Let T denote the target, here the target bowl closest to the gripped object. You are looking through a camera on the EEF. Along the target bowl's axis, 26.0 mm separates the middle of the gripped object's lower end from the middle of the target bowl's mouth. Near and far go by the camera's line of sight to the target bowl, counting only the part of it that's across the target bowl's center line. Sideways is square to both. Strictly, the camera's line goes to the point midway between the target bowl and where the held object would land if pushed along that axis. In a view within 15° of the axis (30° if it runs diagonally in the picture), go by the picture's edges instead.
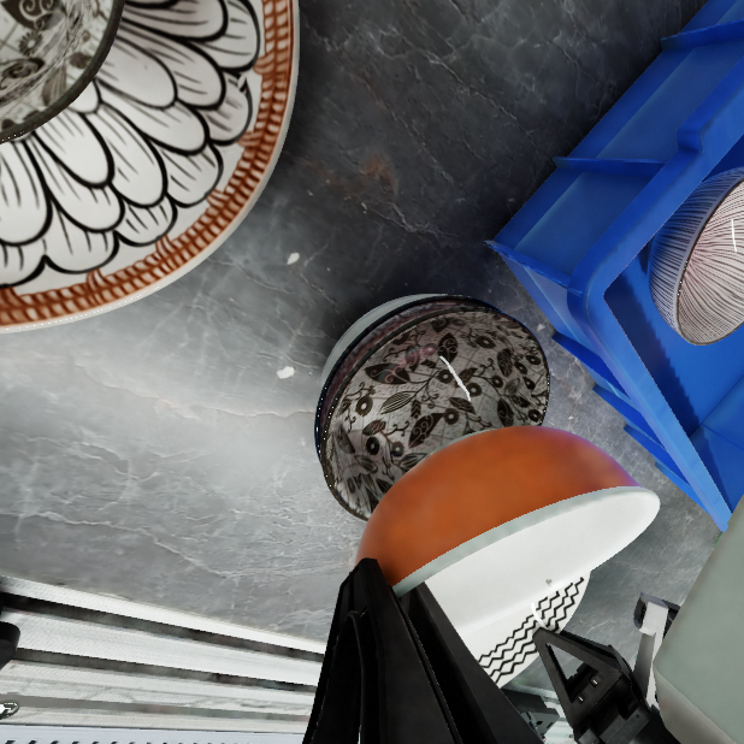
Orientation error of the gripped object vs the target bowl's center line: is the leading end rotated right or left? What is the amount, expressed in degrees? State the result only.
15° right

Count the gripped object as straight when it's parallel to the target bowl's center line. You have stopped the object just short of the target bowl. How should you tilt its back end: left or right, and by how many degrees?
Right, 15°

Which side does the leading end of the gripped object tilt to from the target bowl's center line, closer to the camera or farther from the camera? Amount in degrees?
15° closer

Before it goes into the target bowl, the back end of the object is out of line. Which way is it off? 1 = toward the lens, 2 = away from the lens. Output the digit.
2
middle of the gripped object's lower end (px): [465, 465]
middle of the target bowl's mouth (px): [450, 427]
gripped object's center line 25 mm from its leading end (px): [489, 519]
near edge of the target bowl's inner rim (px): [382, 346]
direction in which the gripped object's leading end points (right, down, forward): [-0.38, -0.73, 0.57]
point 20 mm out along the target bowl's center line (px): [471, 451]
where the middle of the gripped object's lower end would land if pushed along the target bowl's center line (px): [438, 433]
